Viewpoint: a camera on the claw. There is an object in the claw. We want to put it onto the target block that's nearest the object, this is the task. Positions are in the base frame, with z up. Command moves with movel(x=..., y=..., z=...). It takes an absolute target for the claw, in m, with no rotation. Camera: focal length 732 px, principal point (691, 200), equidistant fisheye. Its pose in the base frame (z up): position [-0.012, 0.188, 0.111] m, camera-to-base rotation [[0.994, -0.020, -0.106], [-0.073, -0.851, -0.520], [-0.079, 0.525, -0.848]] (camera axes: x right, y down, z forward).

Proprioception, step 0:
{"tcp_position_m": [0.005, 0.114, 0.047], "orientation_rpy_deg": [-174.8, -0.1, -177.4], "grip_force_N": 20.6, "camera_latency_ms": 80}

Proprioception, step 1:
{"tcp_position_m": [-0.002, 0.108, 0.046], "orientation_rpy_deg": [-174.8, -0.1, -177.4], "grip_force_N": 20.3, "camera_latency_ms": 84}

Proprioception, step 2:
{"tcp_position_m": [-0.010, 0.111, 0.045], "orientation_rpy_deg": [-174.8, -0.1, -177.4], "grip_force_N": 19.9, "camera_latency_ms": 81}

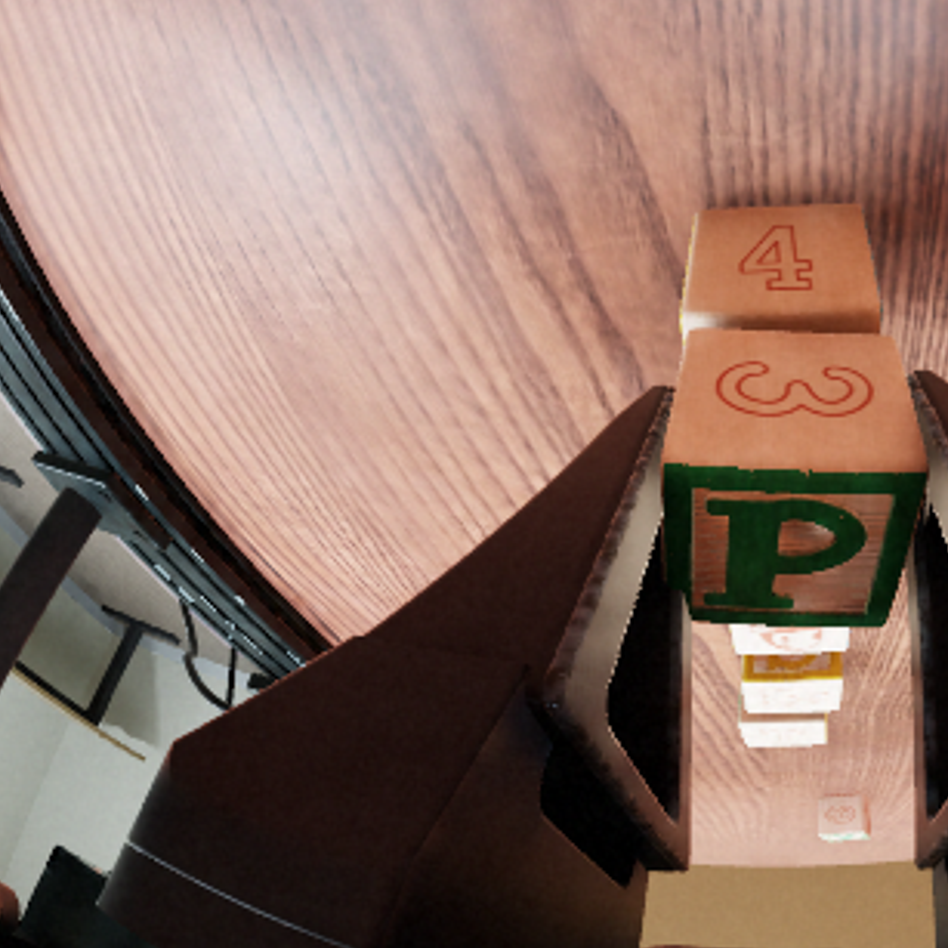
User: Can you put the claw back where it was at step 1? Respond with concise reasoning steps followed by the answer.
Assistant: Now at [-0.010, 0.111, 0.045]
Move by [0.008, -0.003, 0.001]
x: -0.010 + 0.008 = -0.002
y: 0.111 - 0.003 = 0.108
z: 0.045 + 0.001 = 0.046
Final answer: movel(x=-0.002, y=0.108, z=0.046)
